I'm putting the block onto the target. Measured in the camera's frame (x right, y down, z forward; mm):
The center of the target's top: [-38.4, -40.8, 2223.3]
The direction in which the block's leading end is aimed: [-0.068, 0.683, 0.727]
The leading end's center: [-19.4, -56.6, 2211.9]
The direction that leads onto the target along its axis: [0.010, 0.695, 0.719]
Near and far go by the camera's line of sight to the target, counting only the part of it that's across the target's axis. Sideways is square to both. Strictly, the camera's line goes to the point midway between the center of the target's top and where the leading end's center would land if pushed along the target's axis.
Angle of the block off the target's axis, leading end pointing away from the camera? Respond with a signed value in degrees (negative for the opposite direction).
1
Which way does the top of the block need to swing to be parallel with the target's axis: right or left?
Left
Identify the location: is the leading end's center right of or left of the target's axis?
Right
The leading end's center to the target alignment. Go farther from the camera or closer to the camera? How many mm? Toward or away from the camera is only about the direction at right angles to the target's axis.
Closer, 2.9 mm
